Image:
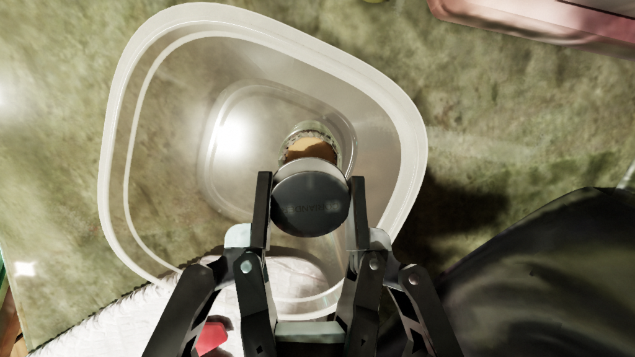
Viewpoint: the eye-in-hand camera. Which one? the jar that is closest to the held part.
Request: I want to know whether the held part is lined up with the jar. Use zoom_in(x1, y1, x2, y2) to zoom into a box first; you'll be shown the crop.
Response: zoom_in(240, 90, 410, 260)
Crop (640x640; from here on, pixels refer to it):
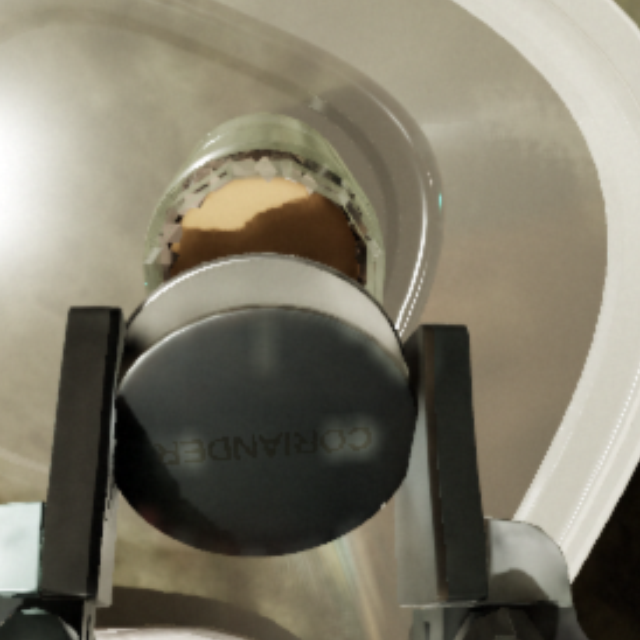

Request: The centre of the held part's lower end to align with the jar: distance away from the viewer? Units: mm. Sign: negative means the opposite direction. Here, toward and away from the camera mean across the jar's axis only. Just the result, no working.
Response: -12.9

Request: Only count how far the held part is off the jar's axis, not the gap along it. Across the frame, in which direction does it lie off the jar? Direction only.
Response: left

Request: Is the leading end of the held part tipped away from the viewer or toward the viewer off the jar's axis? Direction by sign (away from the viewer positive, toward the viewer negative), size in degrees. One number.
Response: -12
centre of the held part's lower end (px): x=258, y=385
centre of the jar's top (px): x=264, y=288
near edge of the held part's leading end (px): x=260, y=250
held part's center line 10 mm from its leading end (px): x=261, y=424
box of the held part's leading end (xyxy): [108, 250, 405, 498]
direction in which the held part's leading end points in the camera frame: [-0.08, -0.51, 0.86]
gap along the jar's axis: 7.9 mm
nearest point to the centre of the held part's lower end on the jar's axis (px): x=264, y=302
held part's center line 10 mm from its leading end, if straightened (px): x=258, y=411
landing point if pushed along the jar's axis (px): x=258, y=367
